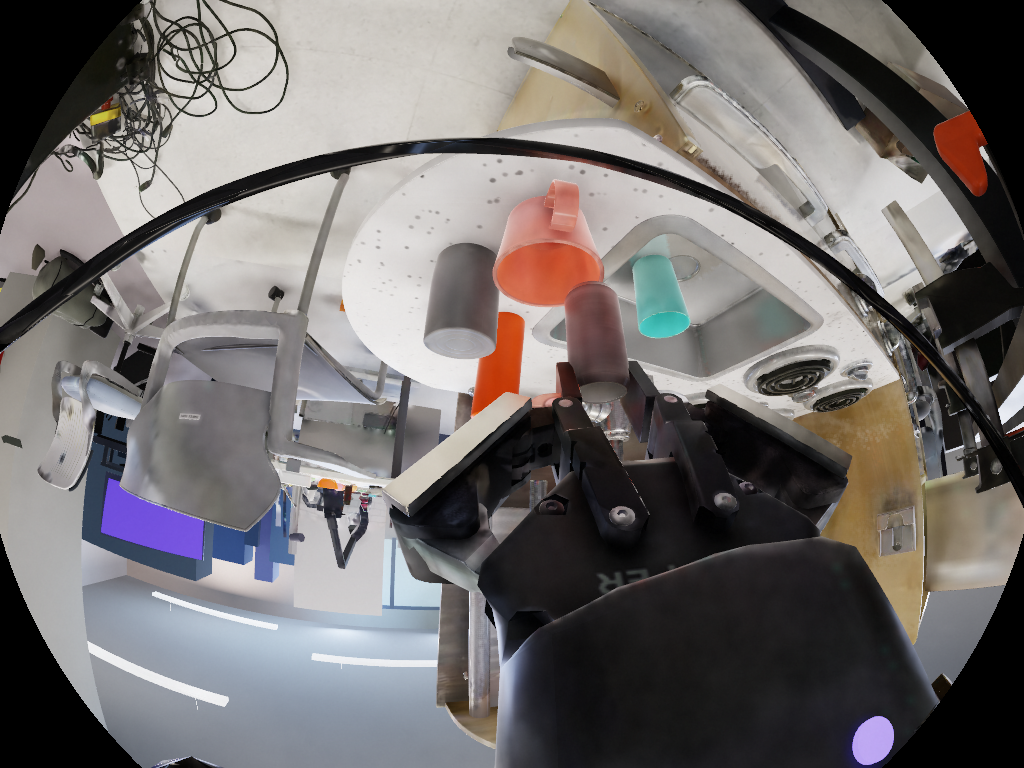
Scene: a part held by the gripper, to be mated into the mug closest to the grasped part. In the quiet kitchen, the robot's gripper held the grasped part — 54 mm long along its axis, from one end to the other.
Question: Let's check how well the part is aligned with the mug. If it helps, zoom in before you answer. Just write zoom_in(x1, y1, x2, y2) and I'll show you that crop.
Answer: zoom_in(400, 170, 740, 510)
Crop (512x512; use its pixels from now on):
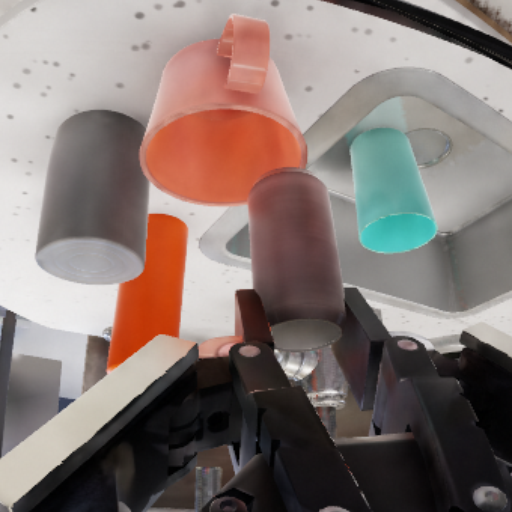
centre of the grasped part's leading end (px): (287, 190)
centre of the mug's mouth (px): (223, 162)
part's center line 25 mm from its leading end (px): (294, 251)
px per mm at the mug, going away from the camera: 1.8

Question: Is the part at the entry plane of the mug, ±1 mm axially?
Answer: no
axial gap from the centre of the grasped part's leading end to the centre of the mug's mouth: 11 mm
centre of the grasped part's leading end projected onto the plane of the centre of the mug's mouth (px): (284, 164)

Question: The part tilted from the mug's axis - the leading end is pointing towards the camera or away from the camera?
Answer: away

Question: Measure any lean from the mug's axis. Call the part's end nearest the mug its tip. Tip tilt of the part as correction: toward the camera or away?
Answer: As correction, the tip should be tilted 5° toward the camera.

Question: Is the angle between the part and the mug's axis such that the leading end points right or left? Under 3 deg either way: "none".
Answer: none

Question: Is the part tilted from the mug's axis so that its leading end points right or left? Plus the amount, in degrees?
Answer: 1 deg left
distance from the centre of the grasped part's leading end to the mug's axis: 21 mm
